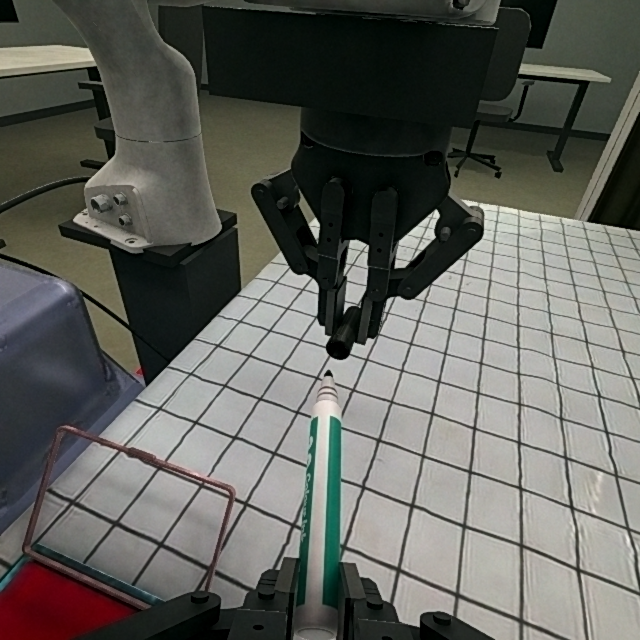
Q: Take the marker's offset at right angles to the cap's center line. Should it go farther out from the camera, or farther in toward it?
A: Farther in toward the camera, 2.1 mm.

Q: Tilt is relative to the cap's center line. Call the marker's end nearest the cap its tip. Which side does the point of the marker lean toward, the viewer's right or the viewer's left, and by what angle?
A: The viewer's left, 16°

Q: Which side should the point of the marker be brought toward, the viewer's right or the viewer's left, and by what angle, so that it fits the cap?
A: The viewer's right, 16°
